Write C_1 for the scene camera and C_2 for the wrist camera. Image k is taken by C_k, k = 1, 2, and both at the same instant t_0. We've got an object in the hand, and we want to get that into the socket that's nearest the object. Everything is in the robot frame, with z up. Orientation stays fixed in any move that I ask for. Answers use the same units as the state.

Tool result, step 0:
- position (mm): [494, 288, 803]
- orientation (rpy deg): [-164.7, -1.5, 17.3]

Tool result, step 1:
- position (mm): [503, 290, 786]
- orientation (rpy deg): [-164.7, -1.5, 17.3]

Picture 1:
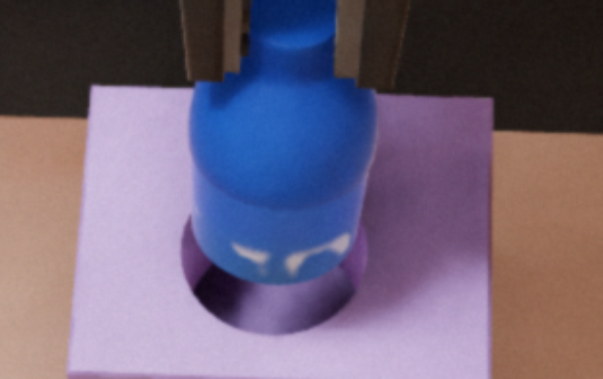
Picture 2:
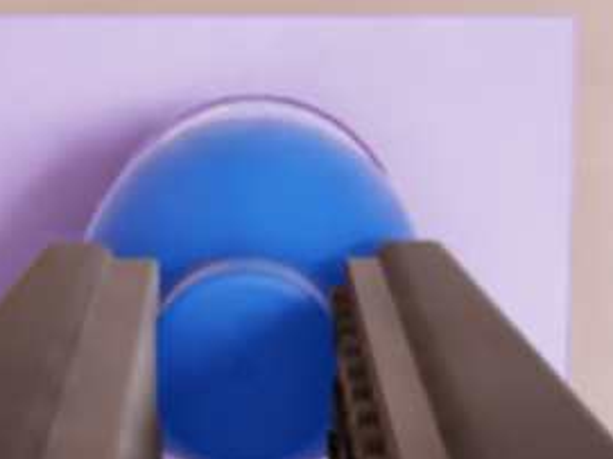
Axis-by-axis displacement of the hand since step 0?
[9, 2, -17]
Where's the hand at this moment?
[503, 290, 786]
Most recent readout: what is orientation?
[-164.7, -1.5, 17.3]
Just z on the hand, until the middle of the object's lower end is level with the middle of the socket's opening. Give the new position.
[503, 290, 778]
